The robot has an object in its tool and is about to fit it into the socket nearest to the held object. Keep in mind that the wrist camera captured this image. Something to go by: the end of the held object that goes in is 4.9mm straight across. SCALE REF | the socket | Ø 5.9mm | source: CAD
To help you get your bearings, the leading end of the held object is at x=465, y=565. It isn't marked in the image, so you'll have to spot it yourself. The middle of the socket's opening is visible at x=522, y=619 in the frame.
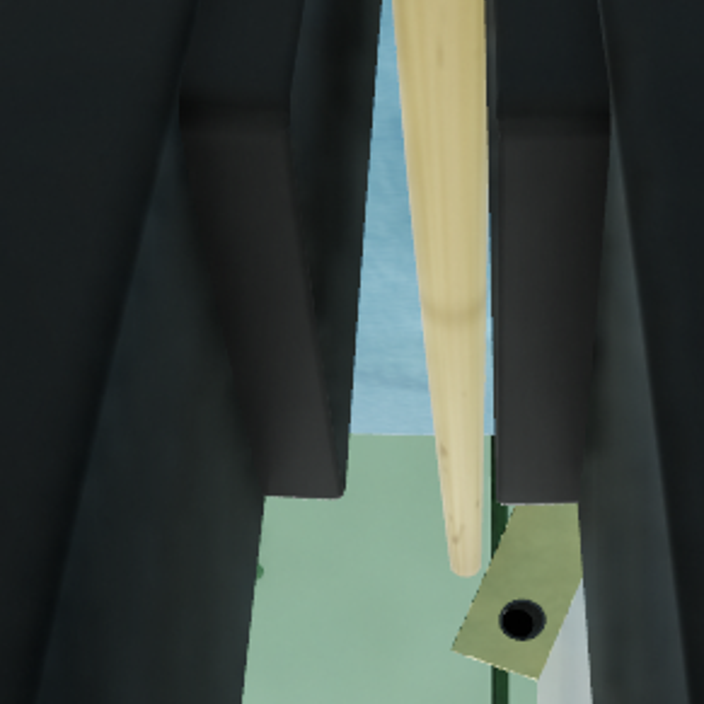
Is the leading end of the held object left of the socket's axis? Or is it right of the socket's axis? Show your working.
Leading end at x=465, y=565, socket at x=522, y=619
Gap along the axis ≈ 32.1 mm
Pushed straight in, it lands at x=467, y=577
Its miss has a component of 54.2 px left
Scale that way ≈ 6.76 px/mm
Offset = 54.2 / 6.76 = 8.0 mm
=> Left
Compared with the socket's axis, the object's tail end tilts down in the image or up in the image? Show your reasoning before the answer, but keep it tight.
Leading end at x=465, y=565
50 mm back along its center line: x=458, y=412
If it were straight, that would be at x=460, y=534
The difference has a component of 124.8 px up in the image
At about 9.31 px/mm, that's 124.8 / 9.31 = 13.4 mm
Its tail end leans asin(13.4 / 50) = 16° that way, so its leading end points down in the image
=> Up
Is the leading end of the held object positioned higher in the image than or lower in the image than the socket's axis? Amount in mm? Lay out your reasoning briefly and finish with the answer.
Leading end at x=465, y=565, socket at x=522, y=619
Gap along the axis ≈ 32.1 mm
Pushed straight in, it lands at x=467, y=577
Its miss has a component of 42.5 px up in the image
Scale that way ≈ 6.0 px/mm
Offset = 42.5 / 6.0 = 7.1 mm
=> Higher, 7.1 mm
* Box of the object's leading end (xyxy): [450, 552, 481, 578]
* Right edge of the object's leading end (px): x=481, y=565
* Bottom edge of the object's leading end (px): x=465, y=578
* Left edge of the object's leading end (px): x=450, y=565
